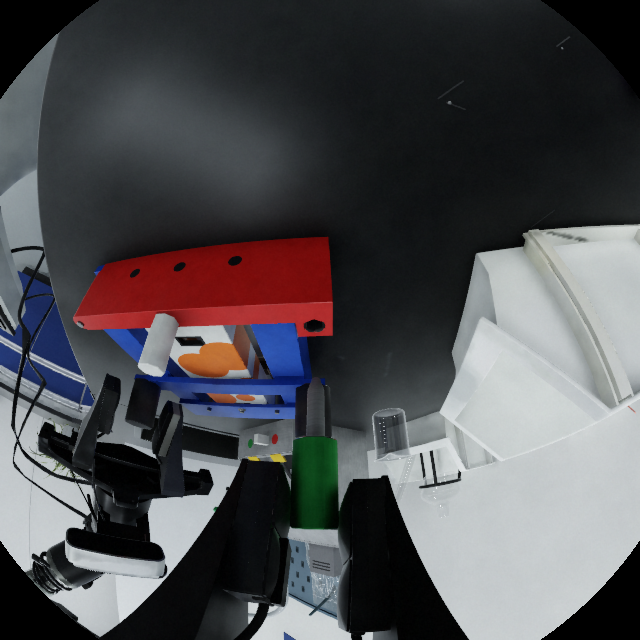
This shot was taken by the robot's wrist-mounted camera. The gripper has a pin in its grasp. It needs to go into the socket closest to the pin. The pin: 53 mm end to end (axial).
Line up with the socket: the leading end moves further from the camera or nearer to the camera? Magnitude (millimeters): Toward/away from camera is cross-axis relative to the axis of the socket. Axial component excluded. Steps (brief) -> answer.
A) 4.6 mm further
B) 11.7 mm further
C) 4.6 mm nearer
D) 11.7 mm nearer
Leading end at (316,378), socket at (314,326)
Gap along the axis ≈ 26.6 mm
Pushed straight in, it lands at (315,320)
Its miss has a component of 6.2 px nearer to the camera
Scale that way ≈ 1.36 px/mm
Offset = 6.2 / 1.36 = 4.6 mm
=> A
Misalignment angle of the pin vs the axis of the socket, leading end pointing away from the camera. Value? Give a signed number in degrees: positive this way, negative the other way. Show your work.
If it were straight, the pin would be seen about 66° from end-on
It's seen about 60° from end-on
Its tail end leans 66 - 60 = 6° nearer to the camera, so its leading end points further from the camera
=> 6
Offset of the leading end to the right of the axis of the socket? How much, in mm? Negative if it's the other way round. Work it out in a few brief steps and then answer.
Leading end at (316,378), socket at (314,326)
Gap along the axis ≈ 26.6 mm
Pushed straight in, it lands at (315,320)
Its miss has a component of 1.1 px to the right
Scale that way ≈ 2.33 px/mm
Offset = 1.1 / 2.33 = 0.5 mm
=> 0.5
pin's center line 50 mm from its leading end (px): (314,519)
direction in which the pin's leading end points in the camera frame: [0.00, -0.74, 0.67]
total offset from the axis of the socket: 4.6 mm
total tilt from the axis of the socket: 6 degrees
